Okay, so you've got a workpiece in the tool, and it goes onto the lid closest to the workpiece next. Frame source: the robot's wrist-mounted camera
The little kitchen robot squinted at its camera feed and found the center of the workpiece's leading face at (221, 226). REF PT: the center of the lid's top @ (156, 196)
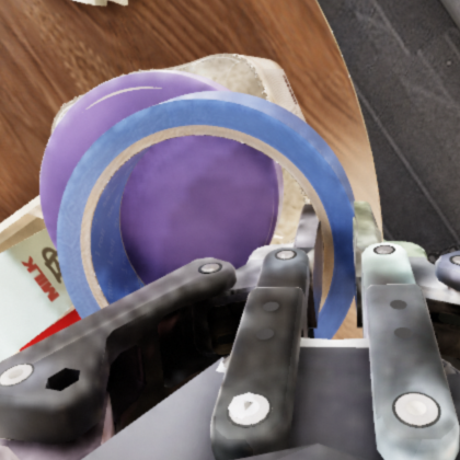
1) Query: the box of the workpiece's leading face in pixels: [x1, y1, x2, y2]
[90, 90, 358, 350]
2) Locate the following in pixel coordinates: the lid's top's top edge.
(152, 71)
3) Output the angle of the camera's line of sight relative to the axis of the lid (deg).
23.0°
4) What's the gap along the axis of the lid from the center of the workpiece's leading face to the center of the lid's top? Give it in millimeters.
6.9 mm
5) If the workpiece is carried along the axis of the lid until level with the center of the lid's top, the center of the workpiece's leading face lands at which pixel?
(225, 221)
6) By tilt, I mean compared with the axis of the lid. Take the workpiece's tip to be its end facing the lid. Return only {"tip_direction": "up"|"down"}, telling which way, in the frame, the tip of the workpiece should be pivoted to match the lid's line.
{"tip_direction": "down"}
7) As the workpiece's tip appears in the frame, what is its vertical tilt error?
Tip tilted up
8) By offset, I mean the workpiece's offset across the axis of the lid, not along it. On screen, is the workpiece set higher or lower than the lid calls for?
lower
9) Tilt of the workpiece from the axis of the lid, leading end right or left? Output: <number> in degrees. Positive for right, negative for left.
1.1
